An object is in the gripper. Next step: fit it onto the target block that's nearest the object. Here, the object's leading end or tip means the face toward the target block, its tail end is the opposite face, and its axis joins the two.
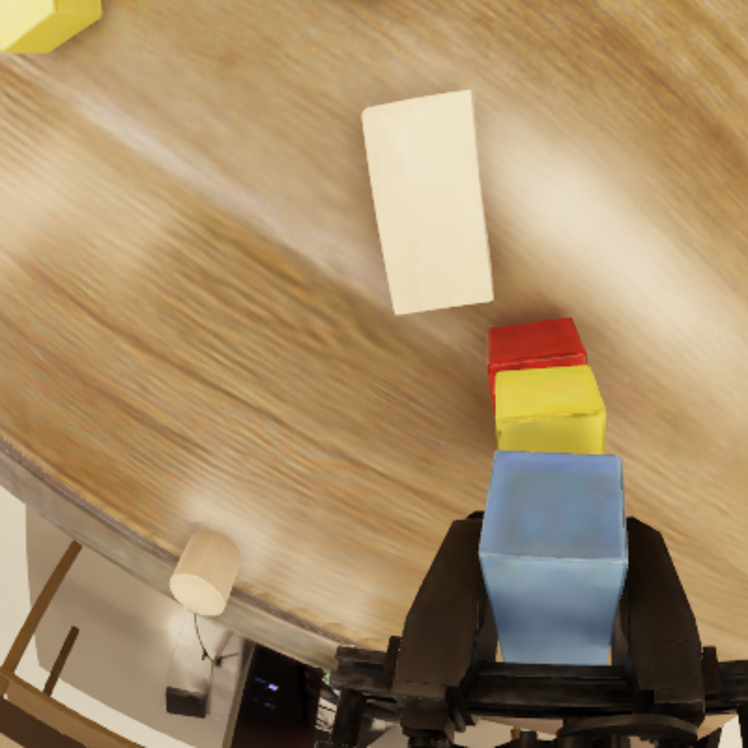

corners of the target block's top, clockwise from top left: [493, 419], [608, 411], [600, 571], [510, 580]
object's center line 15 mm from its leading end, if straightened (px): [565, 566]

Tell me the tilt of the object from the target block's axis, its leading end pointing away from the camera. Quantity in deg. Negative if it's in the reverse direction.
-10

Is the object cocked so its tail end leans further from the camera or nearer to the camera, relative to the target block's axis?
further
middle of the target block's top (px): [553, 505]

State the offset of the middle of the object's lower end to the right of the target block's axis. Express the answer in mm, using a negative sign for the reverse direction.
0.1
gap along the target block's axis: 8.9 mm
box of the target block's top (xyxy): [493, 411, 608, 580]
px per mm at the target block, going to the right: 3.5

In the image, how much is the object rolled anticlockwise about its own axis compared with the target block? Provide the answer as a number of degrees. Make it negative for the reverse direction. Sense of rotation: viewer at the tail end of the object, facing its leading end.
-1

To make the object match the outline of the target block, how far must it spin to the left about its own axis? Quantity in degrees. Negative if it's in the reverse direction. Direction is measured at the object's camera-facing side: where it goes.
1
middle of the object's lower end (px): [557, 527]
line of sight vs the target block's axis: 41°

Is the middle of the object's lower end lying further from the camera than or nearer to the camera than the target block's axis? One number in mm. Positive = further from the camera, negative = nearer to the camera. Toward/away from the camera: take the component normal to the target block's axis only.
0.2
